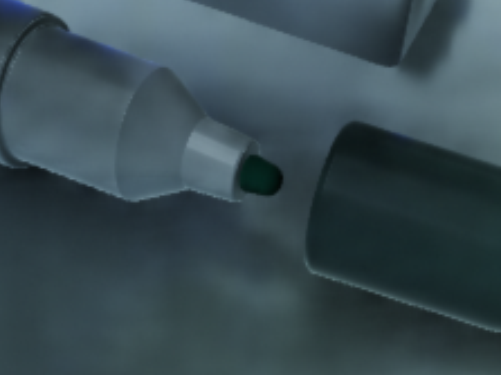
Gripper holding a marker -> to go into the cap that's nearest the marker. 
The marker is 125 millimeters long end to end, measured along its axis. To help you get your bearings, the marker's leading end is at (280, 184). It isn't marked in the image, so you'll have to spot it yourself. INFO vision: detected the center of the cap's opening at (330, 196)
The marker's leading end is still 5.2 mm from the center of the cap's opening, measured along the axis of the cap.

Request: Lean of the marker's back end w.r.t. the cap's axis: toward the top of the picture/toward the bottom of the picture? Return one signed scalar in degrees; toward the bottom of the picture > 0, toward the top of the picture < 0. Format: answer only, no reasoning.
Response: -3
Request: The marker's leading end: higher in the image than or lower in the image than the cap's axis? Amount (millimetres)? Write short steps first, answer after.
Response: Leading end at (280, 184), cap at (330, 196)
Gap along the axis ≈ 5.2 mm
Pushed straight in, it lands at (325, 198)
Its miss has a component of 4.0 px toward the bottom of the picture
Scale that way ≈ 9.36 px/mm
Offset = 4.0 / 9.36 = 0.4 mm
Final answer: lower, 0.4 mm
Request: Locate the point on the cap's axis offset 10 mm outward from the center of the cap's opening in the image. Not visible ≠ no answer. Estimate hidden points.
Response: (245, 169)
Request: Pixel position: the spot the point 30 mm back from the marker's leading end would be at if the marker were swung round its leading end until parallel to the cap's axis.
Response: (26, 102)
